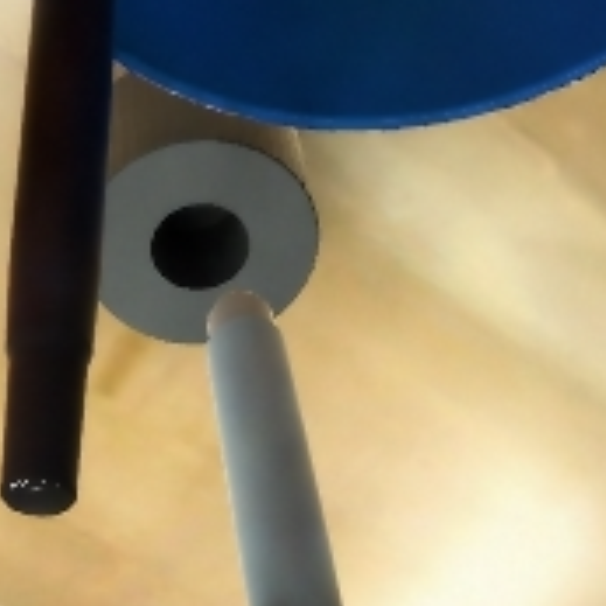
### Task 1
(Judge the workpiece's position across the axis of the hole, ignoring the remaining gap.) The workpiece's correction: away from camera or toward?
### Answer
Away from the camera.
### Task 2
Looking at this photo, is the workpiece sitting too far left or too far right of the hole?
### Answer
It's sitting too far right.
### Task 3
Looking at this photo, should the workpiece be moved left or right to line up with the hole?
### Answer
It should be moved left.
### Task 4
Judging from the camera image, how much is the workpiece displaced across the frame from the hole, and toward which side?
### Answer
3.9 mm toward the right
